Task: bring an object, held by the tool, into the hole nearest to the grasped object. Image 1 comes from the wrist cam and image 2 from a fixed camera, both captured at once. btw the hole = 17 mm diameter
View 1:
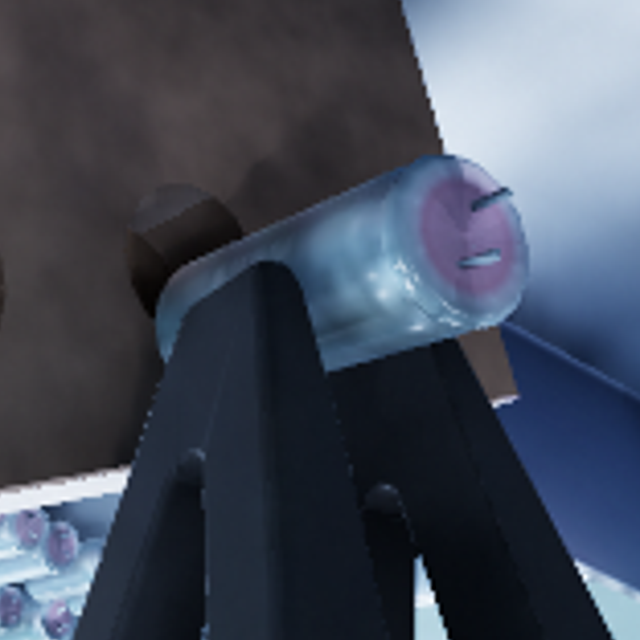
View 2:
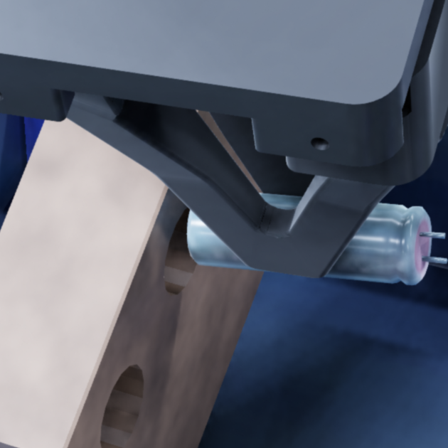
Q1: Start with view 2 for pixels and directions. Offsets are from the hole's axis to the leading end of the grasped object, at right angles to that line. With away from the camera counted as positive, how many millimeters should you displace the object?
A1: 6.7 mm
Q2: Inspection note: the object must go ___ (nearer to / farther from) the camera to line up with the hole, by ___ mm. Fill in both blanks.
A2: Farther from, 6.7 mm
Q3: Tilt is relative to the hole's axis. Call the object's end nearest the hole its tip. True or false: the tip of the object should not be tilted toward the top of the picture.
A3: False
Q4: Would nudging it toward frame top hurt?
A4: Yes
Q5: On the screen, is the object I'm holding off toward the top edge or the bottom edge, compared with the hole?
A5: top
